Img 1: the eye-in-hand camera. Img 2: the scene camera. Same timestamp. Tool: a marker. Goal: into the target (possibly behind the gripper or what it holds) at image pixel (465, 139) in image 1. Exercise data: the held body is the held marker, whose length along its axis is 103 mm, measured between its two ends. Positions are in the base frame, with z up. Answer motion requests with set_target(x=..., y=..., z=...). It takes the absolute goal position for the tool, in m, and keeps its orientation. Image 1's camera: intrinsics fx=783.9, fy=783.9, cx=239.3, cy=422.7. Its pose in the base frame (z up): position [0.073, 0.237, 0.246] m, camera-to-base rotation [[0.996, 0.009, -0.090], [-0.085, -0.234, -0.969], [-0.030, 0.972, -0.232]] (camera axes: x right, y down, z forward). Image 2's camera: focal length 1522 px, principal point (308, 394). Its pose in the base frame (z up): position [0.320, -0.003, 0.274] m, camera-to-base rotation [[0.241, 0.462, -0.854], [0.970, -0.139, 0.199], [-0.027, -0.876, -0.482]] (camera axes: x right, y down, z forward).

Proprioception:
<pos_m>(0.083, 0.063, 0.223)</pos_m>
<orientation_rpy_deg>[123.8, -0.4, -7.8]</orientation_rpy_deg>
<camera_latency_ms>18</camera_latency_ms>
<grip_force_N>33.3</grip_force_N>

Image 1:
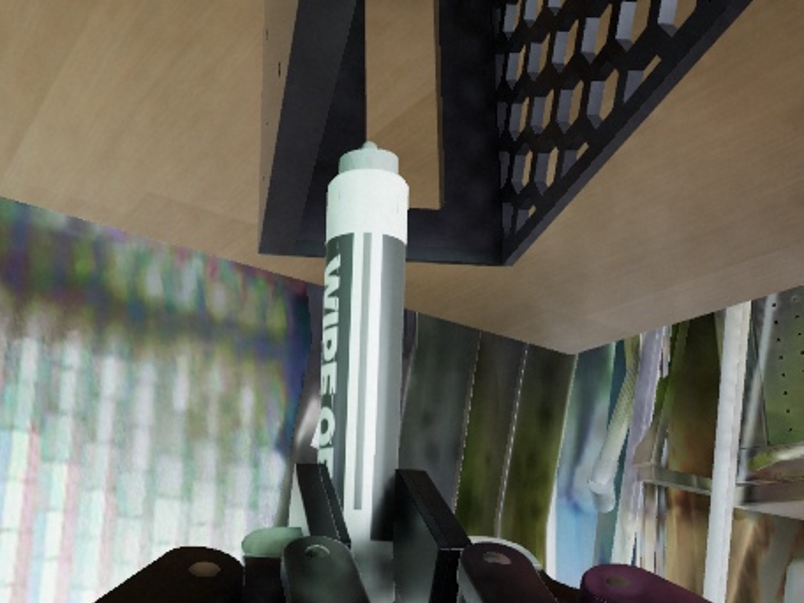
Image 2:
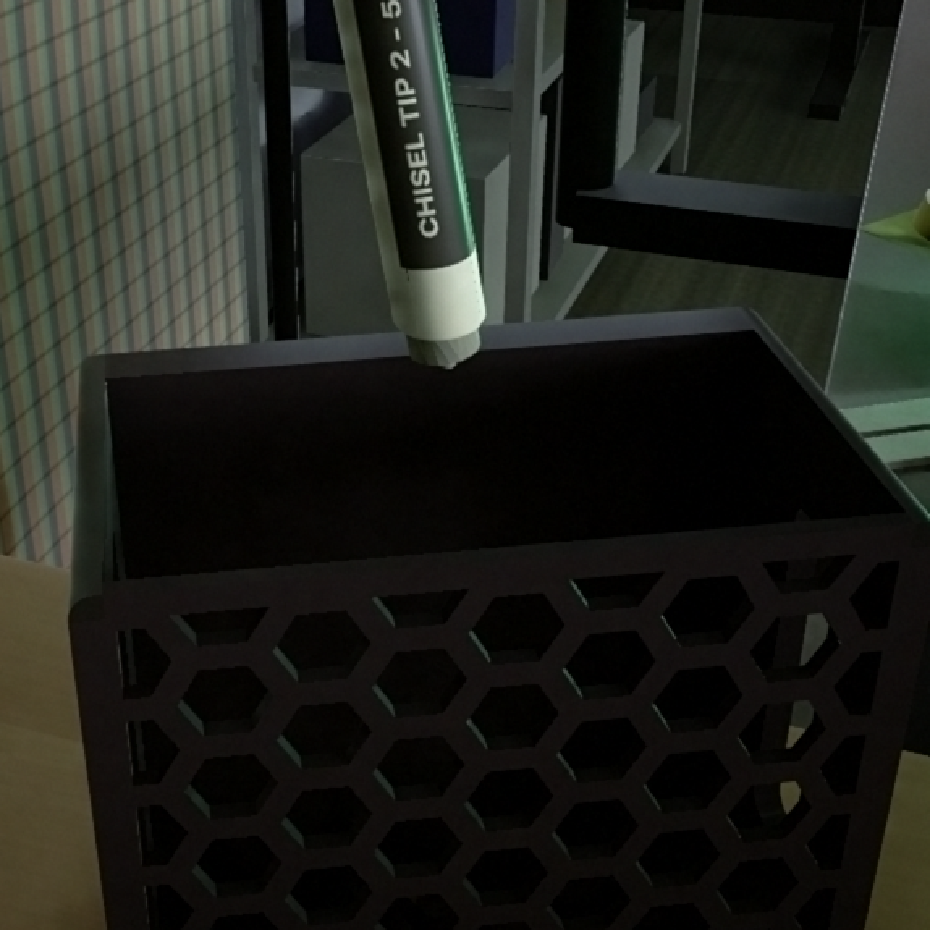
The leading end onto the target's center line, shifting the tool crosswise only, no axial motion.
set_target(x=0.105, y=0.060, z=0.223)
